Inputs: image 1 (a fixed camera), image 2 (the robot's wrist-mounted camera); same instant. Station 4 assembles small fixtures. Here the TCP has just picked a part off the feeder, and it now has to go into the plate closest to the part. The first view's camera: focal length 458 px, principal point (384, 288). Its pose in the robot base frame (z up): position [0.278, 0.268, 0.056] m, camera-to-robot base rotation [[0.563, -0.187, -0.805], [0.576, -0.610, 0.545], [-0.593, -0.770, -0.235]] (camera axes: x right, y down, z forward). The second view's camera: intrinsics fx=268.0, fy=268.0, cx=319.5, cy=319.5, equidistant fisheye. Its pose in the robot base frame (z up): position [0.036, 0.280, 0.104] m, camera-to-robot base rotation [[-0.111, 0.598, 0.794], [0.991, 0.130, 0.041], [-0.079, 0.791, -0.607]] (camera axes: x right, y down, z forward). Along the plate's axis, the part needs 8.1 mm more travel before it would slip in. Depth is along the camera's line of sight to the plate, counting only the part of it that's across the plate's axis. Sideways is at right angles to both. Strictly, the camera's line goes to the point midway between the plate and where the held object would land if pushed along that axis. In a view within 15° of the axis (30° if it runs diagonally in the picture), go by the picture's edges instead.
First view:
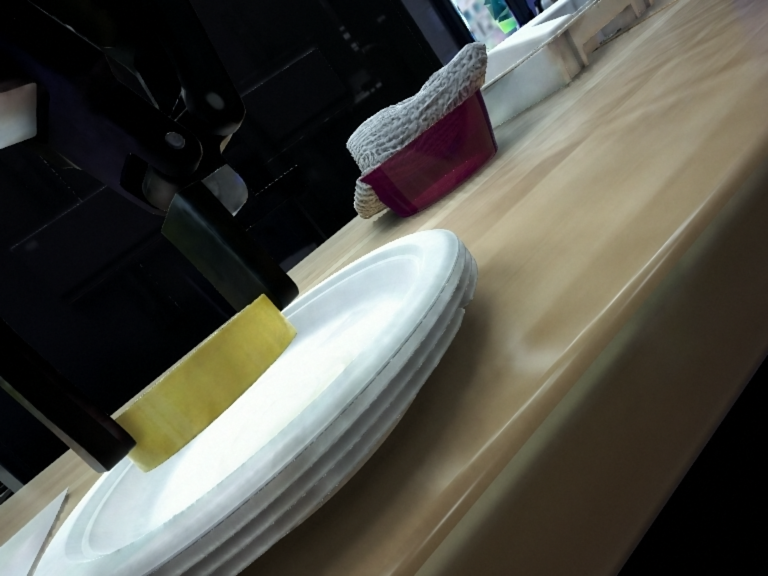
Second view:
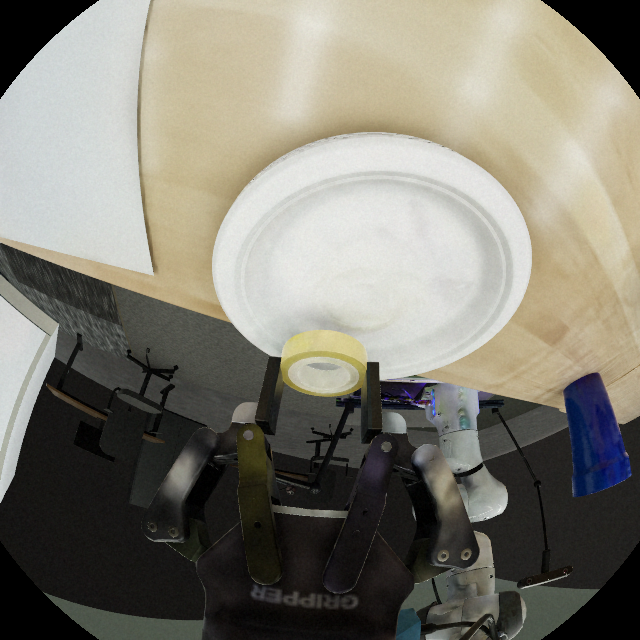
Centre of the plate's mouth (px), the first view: (259, 367)
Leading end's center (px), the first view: (225, 394)
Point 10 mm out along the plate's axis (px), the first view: (239, 344)
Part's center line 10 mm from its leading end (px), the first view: (196, 365)
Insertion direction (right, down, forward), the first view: [0.59, 0.77, 0.24]
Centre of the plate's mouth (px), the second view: (378, 310)
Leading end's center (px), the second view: (324, 356)
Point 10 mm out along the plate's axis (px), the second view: (379, 328)
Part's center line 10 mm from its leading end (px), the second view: (323, 372)
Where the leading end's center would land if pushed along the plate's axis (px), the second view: (325, 344)
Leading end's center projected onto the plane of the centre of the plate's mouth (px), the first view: (247, 418)
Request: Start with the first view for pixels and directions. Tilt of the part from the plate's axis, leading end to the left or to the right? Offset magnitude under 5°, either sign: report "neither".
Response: neither
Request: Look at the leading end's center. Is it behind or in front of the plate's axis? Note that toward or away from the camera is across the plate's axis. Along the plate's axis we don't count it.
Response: In front
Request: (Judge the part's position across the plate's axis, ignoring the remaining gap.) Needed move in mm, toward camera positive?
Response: -38.2 mm
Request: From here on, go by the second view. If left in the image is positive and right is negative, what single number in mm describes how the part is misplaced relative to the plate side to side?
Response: +26.5 mm
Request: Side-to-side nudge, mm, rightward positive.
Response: 26.5 mm
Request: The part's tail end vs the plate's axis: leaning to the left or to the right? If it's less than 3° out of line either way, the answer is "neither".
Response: neither
